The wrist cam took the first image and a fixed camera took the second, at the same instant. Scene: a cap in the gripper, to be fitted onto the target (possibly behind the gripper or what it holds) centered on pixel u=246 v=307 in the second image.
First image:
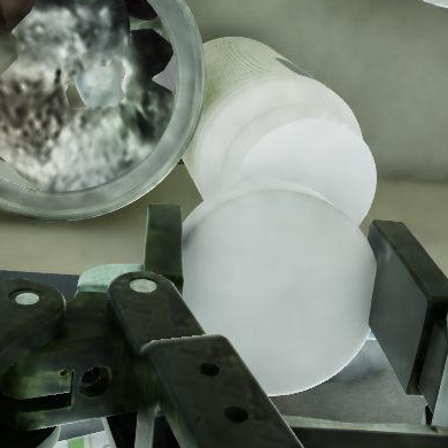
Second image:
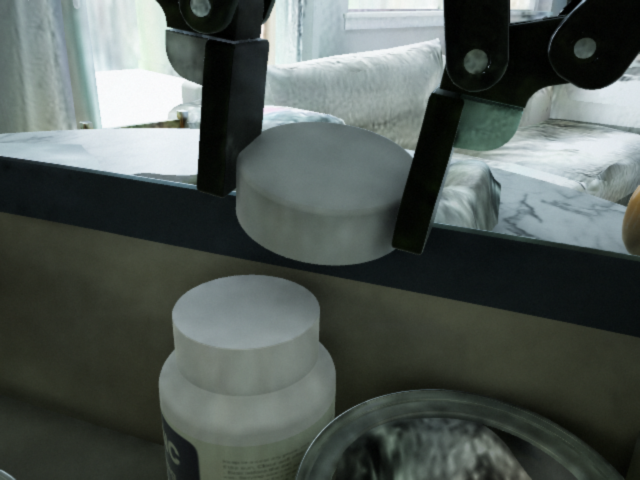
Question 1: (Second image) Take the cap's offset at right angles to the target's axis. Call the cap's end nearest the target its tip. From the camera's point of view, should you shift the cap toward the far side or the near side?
The near side
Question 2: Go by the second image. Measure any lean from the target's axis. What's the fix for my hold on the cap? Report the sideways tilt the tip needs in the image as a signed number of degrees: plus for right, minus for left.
3.7°
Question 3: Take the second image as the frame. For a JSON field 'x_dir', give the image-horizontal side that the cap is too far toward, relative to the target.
right
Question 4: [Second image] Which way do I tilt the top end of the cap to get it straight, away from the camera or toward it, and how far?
Away from the camera, 13.5 degrees
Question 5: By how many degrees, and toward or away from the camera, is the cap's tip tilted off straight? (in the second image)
13.5 degrees, away from the camera.
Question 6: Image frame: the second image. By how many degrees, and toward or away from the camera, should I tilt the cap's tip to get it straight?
13.5 degrees, toward the camera.
